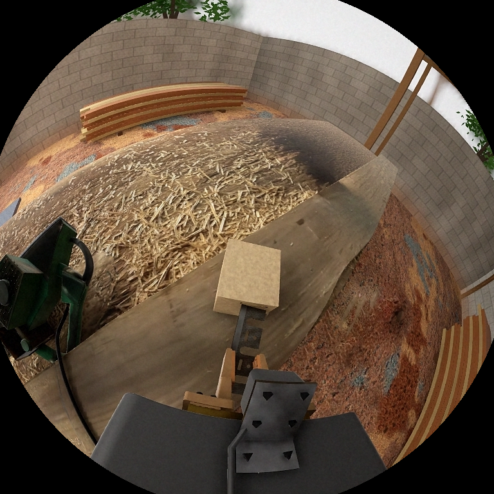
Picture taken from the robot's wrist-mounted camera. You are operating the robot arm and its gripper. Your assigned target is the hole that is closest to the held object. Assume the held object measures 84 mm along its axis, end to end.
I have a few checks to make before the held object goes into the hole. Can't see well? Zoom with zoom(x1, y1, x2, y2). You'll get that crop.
zoom(190, 290, 330, 430)
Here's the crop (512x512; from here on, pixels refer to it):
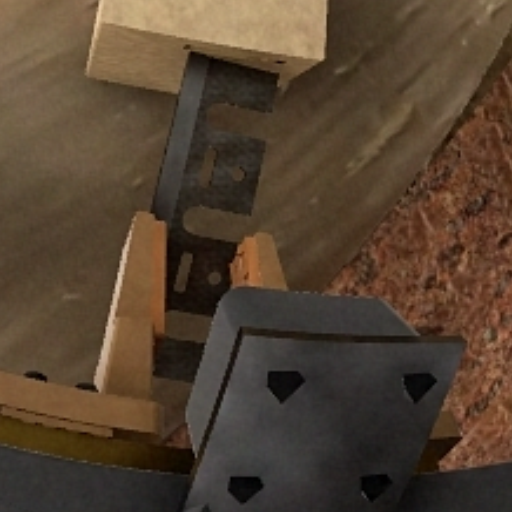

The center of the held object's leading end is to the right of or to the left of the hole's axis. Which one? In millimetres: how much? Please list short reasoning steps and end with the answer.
Leading end at (234, 63), hole at (235, 55)
Gap along the axis ≈ 1.2 mm
Pushed straight in, it lands at (234, 58)
Its miss has a component of 0.2 px to the left
Scale that way ≈ 3.88 px/mm
Offset = 0.2 / 3.88 = 0.1 mm
Final answer: 0.1 mm left

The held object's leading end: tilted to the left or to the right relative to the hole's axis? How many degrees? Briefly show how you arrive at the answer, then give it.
Leading end at (234, 63)
50 mm back along its center line: (192, 250)
If it were straight, that would be at (211, 253)
The difference has a component of 19.5 px to the left
At about 4.16 px/mm, that's 19.5 / 4.16 = 4.7 mm
Its tail end leans asin(4.7 / 50) = 5° that way, so its leading end points to the right
Final answer: 5 deg right

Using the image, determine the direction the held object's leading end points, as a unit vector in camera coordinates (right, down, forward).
[0.21, -0.82, 0.53]
